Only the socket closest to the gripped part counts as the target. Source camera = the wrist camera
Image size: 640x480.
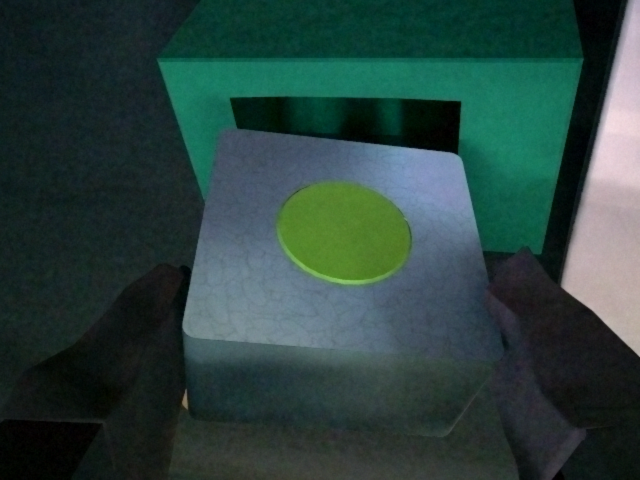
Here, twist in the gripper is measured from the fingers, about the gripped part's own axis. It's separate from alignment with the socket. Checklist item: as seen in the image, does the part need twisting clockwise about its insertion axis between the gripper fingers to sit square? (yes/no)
No
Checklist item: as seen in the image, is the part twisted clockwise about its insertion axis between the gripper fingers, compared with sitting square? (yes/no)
Yes
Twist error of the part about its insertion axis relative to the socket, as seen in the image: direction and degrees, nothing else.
clockwise 14°
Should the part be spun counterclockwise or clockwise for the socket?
Counterclockwise
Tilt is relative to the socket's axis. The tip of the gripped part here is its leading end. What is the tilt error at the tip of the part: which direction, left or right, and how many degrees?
Left, 11°
